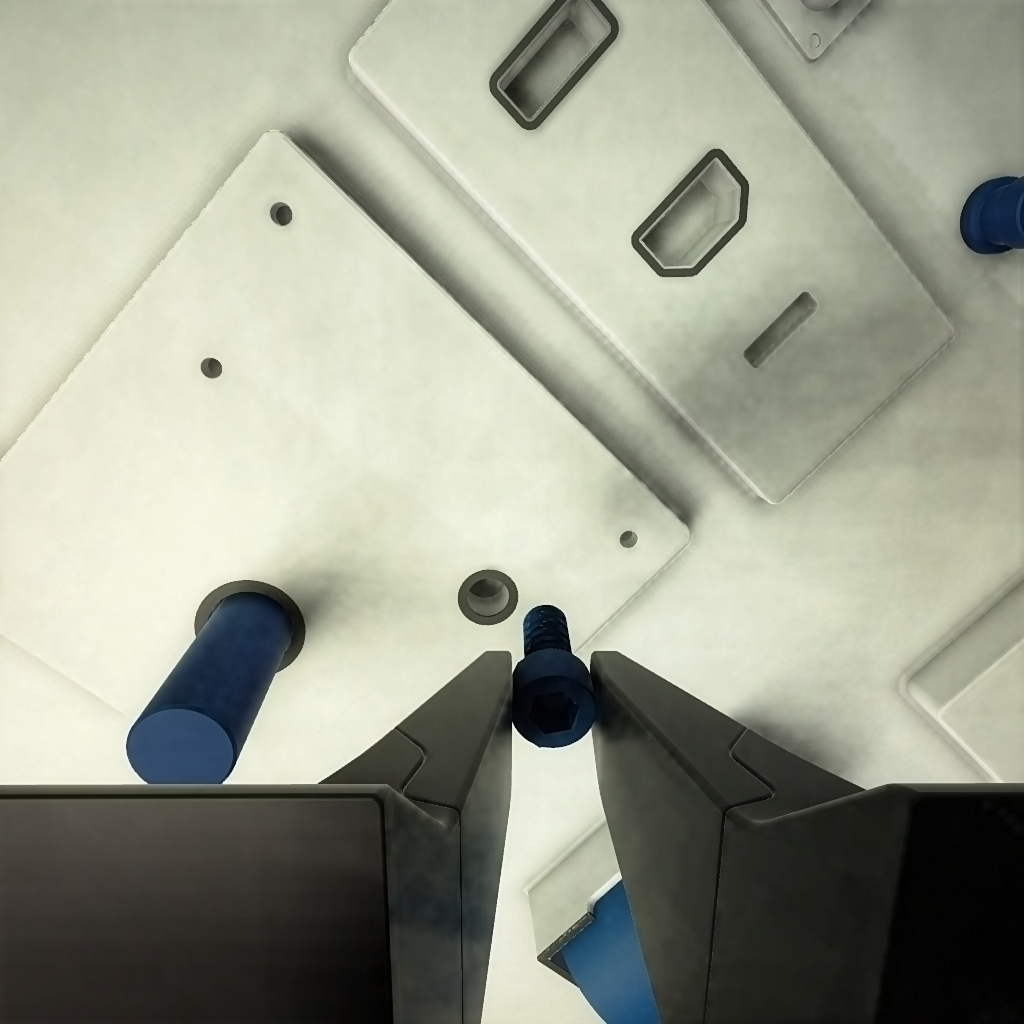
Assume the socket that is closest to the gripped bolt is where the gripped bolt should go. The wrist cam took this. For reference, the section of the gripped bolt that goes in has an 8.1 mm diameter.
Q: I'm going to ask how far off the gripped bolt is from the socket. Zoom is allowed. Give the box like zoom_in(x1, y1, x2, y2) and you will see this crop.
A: zoom_in(410, 510, 670, 770)
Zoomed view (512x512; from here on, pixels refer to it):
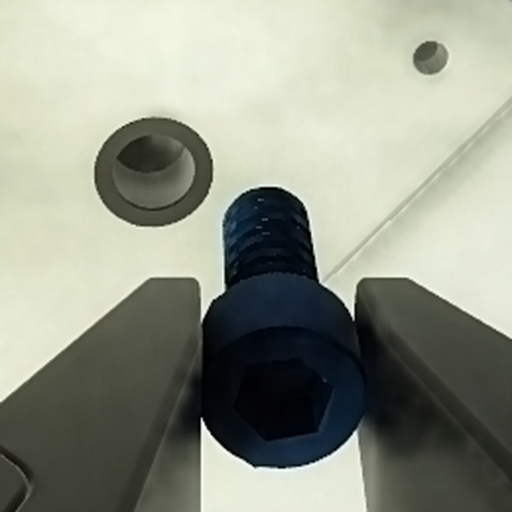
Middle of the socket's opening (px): [153, 173]
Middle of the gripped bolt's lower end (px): [265, 222]
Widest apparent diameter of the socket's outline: 83 px
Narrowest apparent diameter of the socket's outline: 75 px
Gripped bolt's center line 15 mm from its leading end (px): [273, 305]
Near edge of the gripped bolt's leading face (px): [257, 183]
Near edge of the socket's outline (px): [144, 135]
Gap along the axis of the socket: 18.6 mm
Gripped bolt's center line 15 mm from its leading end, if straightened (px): [290, 302]
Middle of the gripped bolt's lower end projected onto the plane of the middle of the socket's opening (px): [241, 144]
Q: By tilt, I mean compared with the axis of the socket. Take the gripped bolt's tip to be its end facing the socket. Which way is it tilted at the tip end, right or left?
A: right
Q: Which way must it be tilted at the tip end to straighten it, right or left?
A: left
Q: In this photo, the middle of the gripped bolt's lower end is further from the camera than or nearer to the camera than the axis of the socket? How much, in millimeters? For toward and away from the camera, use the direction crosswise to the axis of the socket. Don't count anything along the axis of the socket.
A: 0.9 mm nearer
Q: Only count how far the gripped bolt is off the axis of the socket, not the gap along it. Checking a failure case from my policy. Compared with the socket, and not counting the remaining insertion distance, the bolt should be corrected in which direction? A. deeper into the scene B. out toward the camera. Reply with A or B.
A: A
